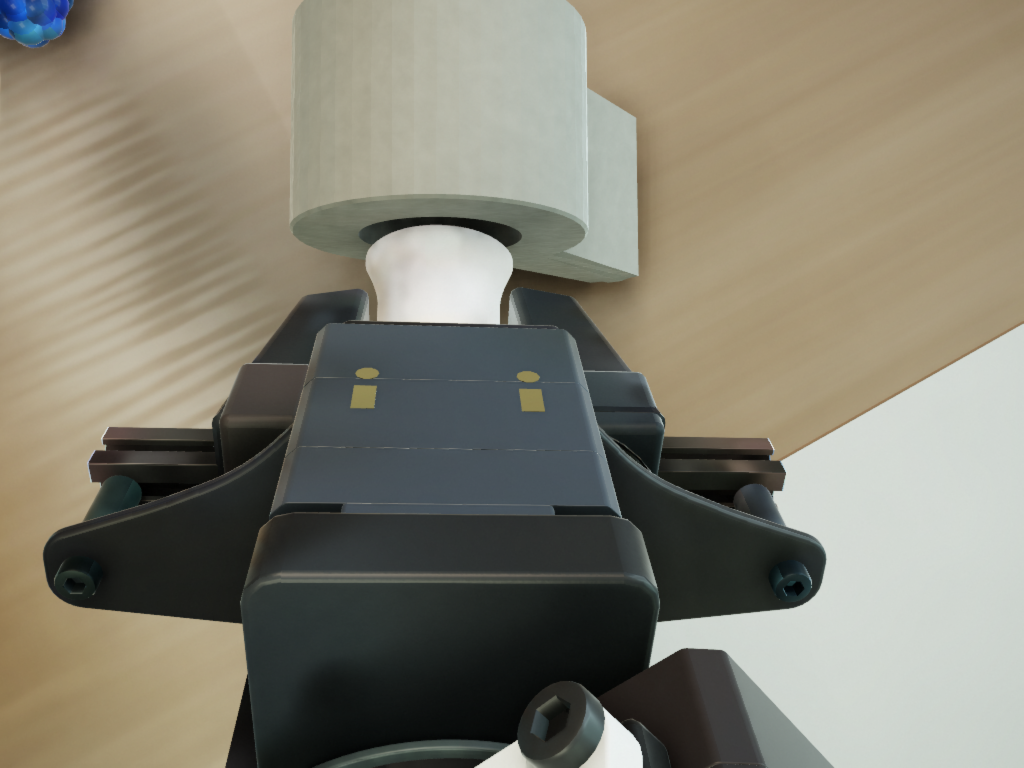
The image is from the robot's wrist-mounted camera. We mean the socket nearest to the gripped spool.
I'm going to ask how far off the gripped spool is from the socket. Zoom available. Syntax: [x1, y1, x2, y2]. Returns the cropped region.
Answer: [280, 0, 620, 340]
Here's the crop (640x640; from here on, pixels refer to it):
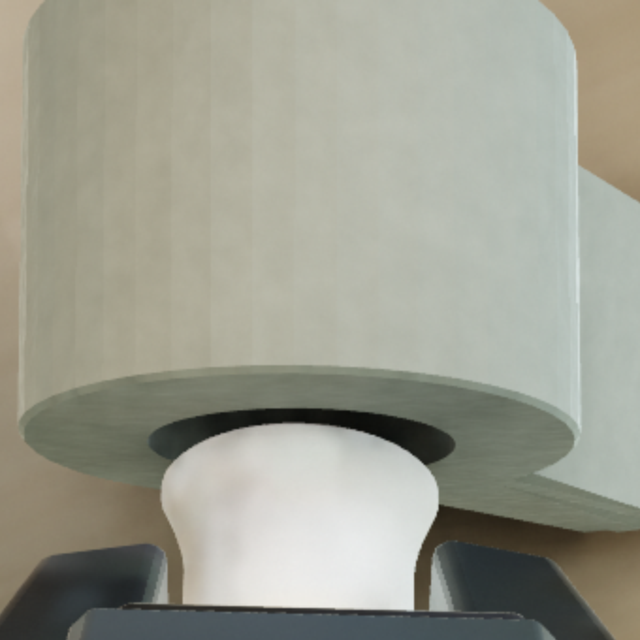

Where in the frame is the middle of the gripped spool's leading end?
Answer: [300, 493]

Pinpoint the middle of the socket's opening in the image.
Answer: [302, 446]

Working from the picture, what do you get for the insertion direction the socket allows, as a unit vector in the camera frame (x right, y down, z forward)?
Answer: [-0.01, -1.00, 0.07]

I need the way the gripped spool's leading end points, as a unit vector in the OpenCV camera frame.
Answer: [-0.02, -0.93, 0.37]

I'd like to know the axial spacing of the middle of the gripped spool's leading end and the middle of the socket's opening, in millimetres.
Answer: 4.5

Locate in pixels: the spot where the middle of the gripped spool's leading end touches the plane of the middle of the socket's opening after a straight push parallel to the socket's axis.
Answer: [300, 451]

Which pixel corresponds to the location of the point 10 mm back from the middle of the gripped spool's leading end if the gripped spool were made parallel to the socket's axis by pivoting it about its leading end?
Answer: [300, 586]

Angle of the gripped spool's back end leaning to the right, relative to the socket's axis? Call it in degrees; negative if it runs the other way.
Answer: -1

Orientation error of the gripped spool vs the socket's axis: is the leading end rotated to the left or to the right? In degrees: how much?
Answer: 1° right

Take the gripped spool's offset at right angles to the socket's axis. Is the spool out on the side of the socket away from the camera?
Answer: Yes

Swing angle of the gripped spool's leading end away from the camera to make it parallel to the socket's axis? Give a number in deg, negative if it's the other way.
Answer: -18

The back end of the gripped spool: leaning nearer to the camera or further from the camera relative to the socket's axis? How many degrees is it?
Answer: 18° nearer
